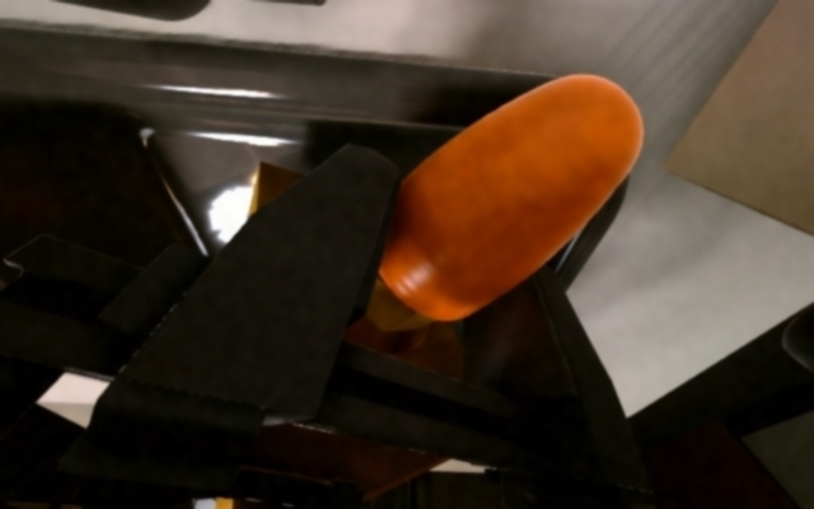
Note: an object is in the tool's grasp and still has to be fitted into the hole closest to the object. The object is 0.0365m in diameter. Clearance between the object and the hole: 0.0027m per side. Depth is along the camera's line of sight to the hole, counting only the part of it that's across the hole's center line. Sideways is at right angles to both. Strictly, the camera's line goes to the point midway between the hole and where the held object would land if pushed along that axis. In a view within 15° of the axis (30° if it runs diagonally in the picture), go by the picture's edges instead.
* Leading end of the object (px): [393, 285]
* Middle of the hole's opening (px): [381, 297]
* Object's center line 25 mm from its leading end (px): [440, 247]
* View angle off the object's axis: 38°
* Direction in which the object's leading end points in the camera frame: [-0.52, 0.47, 0.71]
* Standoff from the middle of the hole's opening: 10.5 mm
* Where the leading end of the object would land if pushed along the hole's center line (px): [378, 303]
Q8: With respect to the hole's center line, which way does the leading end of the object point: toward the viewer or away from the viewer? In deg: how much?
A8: 13° away
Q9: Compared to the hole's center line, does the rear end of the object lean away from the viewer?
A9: No
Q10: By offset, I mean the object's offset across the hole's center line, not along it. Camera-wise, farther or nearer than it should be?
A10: Nearer
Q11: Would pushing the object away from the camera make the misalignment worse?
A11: No
